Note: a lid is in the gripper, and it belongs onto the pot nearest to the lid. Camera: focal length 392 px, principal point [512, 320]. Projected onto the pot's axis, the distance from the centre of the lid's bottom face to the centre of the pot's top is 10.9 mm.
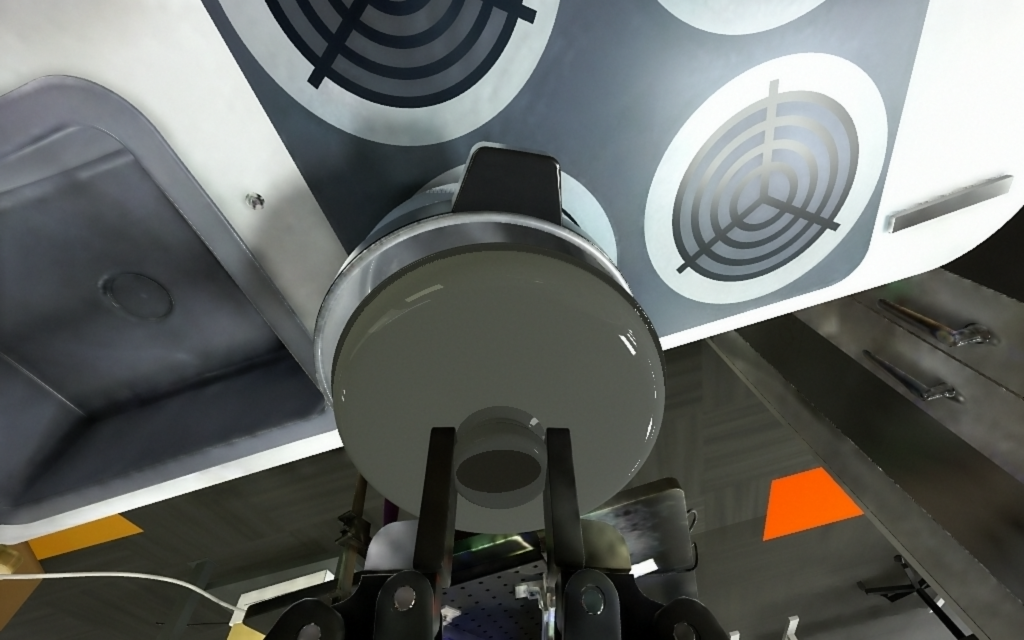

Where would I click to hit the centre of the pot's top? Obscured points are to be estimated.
[485, 372]
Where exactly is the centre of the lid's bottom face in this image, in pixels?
[500, 401]
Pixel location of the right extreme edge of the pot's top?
[641, 353]
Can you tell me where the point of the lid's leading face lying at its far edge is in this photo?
[510, 512]
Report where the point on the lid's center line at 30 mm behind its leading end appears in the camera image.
[500, 463]
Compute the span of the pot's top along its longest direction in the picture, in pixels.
329 px
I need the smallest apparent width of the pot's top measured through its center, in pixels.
260 px
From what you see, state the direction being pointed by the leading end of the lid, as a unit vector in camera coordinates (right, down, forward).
[-0.02, -0.44, 0.90]
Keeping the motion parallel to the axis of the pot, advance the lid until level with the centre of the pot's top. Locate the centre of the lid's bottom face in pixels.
[498, 381]
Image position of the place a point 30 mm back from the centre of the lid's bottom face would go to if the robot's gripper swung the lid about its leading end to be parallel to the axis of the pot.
[509, 470]
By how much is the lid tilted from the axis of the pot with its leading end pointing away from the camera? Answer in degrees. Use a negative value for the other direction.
7
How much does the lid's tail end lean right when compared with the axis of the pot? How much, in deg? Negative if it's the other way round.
-5
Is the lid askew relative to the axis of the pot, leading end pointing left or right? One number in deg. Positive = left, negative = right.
-5
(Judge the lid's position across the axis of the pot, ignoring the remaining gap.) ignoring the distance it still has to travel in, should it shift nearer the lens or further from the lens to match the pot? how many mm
nearer the lens, 5.7 mm
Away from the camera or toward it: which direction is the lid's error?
Away from the camera.
